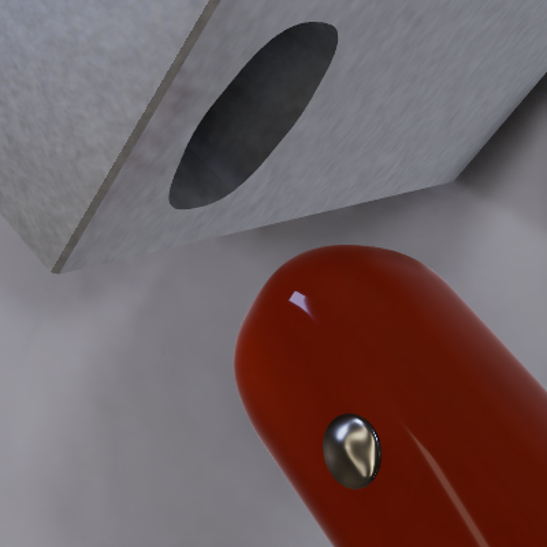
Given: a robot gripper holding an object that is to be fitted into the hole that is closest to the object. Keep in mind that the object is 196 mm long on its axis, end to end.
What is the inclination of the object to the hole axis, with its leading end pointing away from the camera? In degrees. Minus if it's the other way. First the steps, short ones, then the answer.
If it were straight, the object would be seen about 75° from end-on
It's seen about 57° from end-on
Its tail end leans 75 - 57 = 18° towards the camera, so its leading end points away from the camera
Answer: +18

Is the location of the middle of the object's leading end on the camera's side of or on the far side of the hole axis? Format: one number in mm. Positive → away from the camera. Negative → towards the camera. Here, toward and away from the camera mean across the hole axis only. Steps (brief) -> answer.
Leading end at (288, 285), hole at (252, 121)
Gap along the axis ≈ 12.8 mm
Pushed straight in, it lands at (186, 182)
Its miss has a component of 5.7 px towards the camera
Scale that way ≈ 4.68 px/mm
Offset = 5.7 / 4.68 = 1.2 mm
Answer: -1.2

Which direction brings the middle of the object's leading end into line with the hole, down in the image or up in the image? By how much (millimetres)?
7.6 mm up
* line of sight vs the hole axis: 67°
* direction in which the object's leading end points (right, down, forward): [-0.40, -0.65, 0.64]
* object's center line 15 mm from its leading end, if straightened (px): (428, 426)
